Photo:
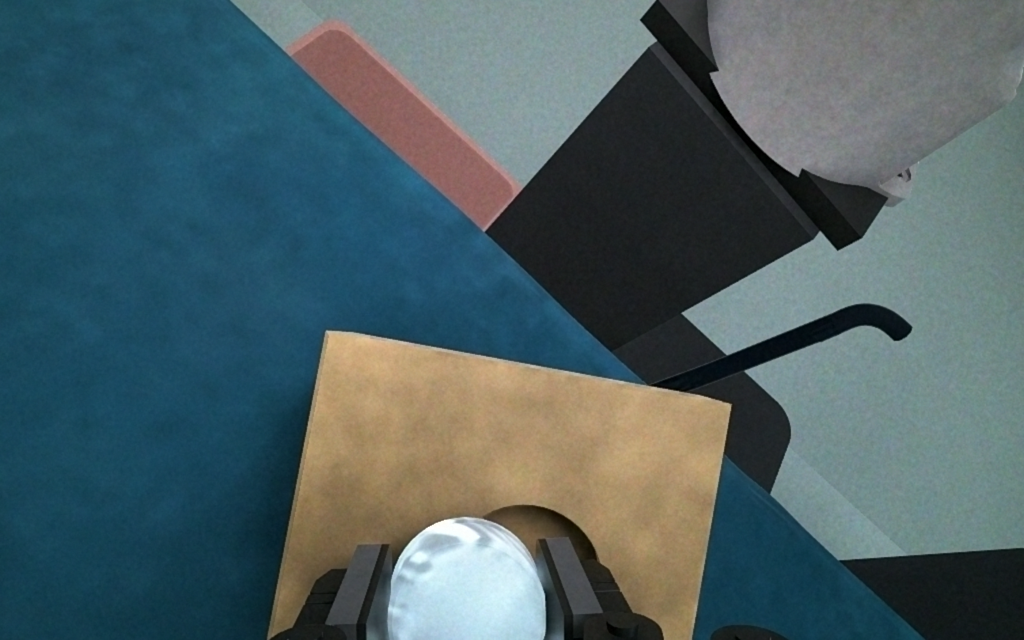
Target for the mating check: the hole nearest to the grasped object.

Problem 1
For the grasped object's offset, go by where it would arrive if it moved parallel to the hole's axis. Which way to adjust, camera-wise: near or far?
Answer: Far.
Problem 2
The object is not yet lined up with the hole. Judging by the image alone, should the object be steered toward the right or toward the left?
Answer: Toward the right
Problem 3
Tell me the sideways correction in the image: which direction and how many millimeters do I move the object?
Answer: Right, 13.3 mm
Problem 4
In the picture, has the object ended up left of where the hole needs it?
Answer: Yes
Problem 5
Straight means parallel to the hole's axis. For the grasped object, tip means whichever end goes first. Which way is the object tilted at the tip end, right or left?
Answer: Left
